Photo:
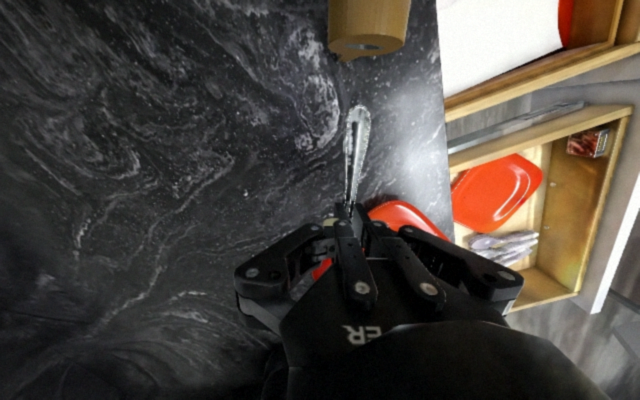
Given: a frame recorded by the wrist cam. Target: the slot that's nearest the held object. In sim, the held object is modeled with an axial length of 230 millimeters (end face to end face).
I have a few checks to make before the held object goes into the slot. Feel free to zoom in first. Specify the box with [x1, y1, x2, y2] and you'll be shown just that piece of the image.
[260, 30, 450, 220]
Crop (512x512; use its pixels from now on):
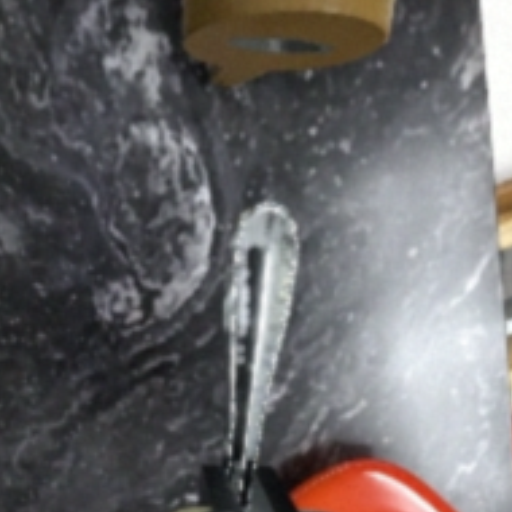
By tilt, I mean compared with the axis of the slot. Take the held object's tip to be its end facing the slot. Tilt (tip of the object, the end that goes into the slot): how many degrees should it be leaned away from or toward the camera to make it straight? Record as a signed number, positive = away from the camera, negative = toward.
-3.6°
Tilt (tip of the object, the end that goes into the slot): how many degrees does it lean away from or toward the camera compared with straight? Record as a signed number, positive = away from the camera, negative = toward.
3.6°
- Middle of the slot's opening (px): [281, 46]
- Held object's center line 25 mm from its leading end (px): [259, 299]
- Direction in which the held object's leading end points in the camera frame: [0.04, -0.93, -0.36]
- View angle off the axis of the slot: 76.5 degrees
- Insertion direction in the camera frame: [0.02, -0.91, -0.41]
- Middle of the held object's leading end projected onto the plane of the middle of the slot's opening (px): [283, 49]
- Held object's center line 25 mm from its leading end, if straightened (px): [260, 299]
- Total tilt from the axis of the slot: 3.7 degrees
